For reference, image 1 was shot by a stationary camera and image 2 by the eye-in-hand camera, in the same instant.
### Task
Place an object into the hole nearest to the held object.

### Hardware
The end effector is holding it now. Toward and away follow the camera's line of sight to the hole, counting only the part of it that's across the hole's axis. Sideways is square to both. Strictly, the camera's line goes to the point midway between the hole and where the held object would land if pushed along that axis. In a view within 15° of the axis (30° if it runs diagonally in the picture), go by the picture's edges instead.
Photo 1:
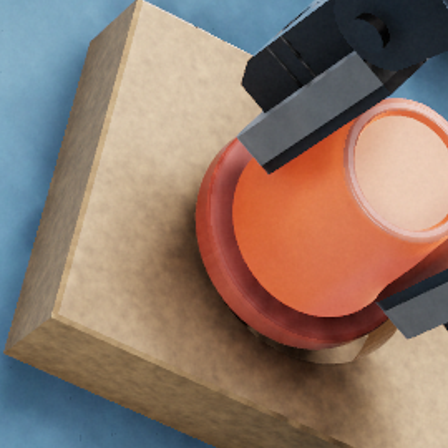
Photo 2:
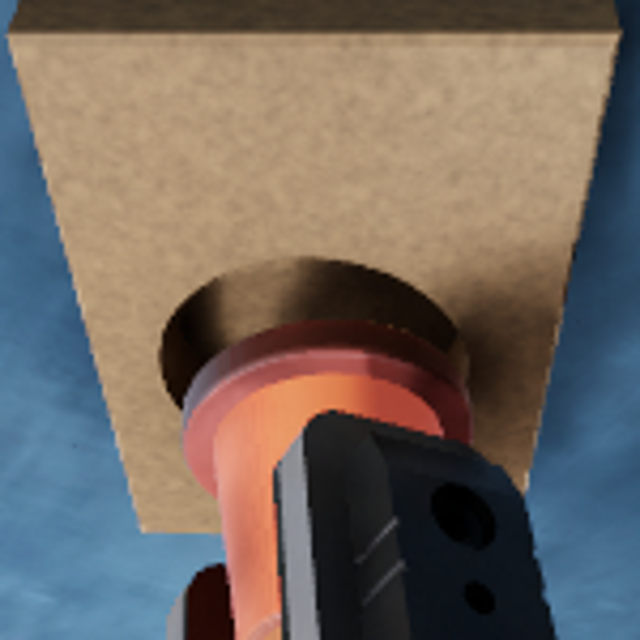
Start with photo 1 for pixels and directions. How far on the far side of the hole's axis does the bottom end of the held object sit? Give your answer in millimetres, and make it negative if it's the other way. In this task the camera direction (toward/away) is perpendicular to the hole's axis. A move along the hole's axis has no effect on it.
-3.3

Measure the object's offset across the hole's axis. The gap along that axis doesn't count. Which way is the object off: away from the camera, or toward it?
toward

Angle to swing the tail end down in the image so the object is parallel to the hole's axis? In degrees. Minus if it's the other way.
-2

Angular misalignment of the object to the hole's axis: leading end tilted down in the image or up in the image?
up

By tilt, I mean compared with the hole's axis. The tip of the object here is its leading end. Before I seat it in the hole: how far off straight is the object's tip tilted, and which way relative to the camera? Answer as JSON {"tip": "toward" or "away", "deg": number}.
{"tip": "away", "deg": 5}

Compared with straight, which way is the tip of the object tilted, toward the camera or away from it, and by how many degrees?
Away from the camera, 5°
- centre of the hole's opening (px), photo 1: (308,244)
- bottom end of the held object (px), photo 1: (299,236)
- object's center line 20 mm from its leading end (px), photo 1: (369,194)
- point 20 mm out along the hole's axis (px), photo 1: (382,193)
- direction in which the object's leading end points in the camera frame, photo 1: [-0.46, 0.26, 0.85]
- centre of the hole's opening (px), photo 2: (312,374)
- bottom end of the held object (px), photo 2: (326,416)
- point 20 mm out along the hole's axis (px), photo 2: (303,514)
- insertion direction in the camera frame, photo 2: [0.05, -0.79, 0.61]
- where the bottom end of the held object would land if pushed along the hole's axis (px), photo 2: (327,393)
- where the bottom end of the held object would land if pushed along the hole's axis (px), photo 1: (286,245)

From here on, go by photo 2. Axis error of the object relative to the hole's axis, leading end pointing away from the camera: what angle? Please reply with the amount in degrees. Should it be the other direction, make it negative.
-1
